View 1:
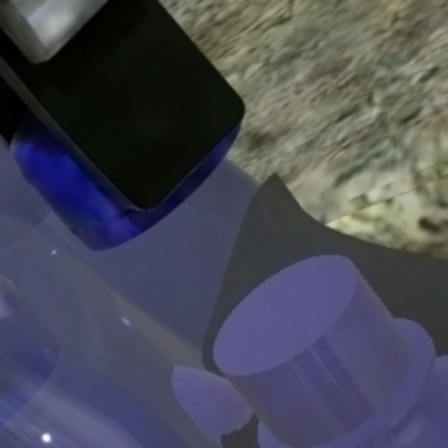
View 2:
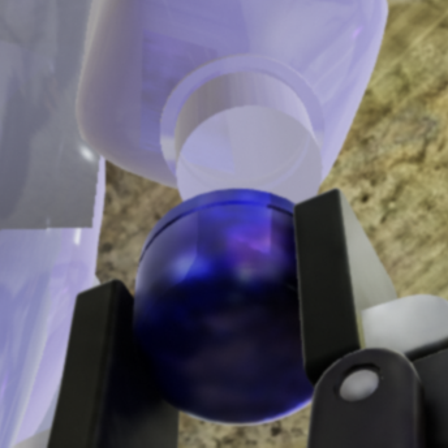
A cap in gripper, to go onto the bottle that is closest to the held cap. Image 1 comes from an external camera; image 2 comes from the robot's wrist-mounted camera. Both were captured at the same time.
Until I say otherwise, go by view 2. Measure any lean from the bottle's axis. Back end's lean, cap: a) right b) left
b

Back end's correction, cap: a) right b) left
a

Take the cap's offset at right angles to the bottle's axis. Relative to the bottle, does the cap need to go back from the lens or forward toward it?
Forward toward the lens, 2 mm.

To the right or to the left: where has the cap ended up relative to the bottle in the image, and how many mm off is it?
To the left, 4 mm

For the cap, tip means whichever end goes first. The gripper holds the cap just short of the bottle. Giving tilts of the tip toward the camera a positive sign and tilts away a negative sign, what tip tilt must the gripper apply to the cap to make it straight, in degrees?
-4°

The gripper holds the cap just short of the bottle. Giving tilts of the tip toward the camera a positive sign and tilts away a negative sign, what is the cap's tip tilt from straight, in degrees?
+4°

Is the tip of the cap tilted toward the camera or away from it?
toward
